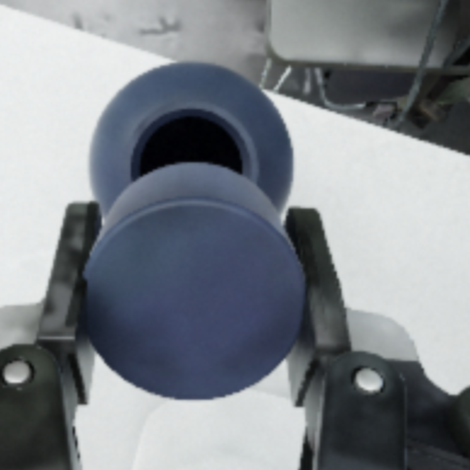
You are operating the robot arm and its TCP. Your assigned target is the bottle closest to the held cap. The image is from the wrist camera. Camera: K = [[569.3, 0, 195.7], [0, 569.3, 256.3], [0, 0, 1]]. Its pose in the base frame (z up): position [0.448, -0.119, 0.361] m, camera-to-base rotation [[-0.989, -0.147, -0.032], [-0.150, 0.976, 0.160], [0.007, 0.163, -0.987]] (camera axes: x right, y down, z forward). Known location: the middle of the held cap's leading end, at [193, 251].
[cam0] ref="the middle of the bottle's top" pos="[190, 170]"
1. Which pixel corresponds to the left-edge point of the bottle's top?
[122, 170]

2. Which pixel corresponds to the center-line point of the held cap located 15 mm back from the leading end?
[193, 279]

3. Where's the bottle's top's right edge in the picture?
[259, 170]

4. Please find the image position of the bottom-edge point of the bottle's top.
[190, 238]

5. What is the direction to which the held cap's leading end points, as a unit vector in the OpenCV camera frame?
[-0.01, -0.38, 0.92]

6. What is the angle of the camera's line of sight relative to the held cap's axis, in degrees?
22°

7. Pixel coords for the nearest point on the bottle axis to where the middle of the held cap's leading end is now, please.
[190, 171]

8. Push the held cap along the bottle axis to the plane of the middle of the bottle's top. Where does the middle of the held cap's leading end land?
[193, 237]

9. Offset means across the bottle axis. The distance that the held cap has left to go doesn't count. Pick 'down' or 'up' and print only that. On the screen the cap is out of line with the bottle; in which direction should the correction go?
up

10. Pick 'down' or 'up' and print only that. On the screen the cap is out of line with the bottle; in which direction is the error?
down

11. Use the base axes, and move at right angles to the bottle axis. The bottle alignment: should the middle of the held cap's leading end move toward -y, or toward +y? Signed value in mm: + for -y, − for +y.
17.9

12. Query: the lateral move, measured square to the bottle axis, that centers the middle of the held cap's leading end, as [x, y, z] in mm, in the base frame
[3.3, -17.9, 0.0]

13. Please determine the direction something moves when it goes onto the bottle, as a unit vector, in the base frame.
[0.00, 0.00, -1.00]

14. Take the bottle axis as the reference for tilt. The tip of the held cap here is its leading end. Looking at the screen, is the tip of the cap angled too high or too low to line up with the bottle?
Too high

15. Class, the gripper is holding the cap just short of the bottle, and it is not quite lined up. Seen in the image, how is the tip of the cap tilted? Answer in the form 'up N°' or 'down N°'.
up 13°
